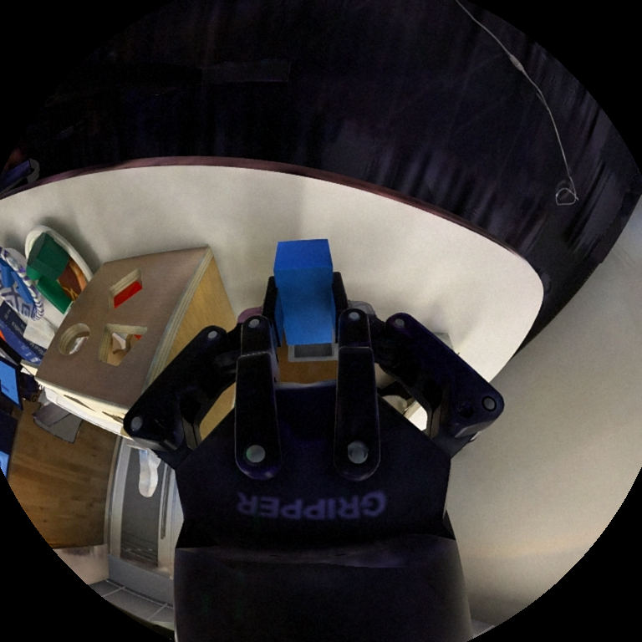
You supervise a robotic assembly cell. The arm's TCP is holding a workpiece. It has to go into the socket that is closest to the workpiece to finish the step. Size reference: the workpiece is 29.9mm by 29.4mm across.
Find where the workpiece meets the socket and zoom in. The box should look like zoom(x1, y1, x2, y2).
zoom(200, 220, 390, 410)
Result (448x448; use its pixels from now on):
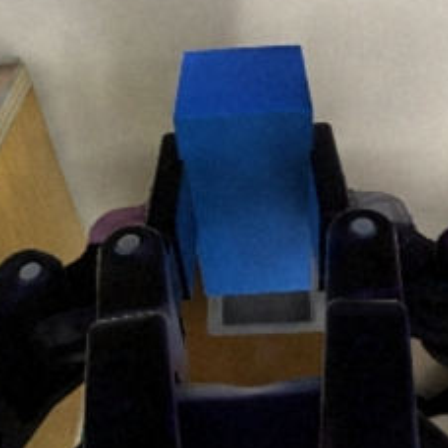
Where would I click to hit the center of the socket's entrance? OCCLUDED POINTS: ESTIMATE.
(265, 278)
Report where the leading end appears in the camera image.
(256, 254)
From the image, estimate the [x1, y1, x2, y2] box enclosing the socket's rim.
[217, 233, 316, 325]
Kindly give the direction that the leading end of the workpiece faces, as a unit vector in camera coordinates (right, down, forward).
[0.02, 0.69, 0.73]
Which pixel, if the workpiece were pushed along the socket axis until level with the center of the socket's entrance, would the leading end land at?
(258, 279)
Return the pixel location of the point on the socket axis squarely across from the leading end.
(264, 252)
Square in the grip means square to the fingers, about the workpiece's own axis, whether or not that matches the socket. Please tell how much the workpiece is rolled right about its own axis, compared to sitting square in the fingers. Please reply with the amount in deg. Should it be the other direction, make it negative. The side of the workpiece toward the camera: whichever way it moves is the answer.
0
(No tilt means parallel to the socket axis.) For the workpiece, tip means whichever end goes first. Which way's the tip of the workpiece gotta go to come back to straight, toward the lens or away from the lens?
Away
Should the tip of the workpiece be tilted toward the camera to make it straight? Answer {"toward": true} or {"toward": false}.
{"toward": false}
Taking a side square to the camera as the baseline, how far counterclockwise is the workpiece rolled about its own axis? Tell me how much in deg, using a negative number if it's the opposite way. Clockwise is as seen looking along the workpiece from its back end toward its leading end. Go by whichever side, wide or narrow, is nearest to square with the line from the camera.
-2
